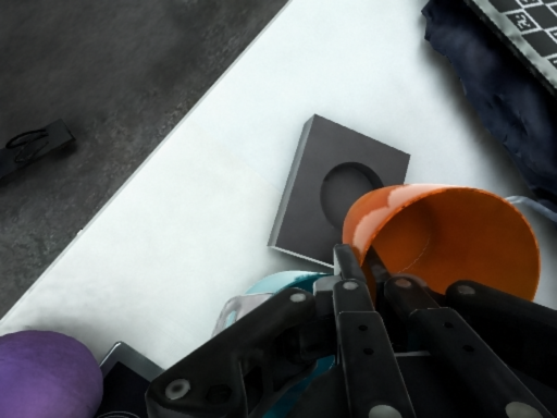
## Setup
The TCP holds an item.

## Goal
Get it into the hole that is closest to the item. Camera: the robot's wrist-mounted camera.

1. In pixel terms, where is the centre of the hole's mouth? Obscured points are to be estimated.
(354, 198)
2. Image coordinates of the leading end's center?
(383, 229)
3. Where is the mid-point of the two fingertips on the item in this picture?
(351, 263)
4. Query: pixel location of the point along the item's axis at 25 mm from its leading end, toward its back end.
(399, 241)
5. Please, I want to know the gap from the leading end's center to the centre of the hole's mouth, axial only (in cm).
7.16
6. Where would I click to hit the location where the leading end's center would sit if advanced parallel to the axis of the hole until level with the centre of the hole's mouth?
(334, 233)
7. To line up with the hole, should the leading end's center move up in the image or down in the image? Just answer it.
Up
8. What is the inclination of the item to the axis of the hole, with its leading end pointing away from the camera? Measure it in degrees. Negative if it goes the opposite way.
15.2
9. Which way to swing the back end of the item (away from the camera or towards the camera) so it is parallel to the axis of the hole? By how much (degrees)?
15.2° away
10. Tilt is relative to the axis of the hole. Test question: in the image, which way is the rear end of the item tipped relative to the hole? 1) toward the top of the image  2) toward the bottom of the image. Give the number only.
2
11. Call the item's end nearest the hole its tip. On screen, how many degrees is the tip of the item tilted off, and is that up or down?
15.8°, up
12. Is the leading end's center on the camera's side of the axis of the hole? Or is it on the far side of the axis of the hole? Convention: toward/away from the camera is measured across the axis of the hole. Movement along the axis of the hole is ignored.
Camera's side
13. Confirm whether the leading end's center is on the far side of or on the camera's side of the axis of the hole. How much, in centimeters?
2.33 cm to the camera's side
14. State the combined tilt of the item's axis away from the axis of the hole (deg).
21.8
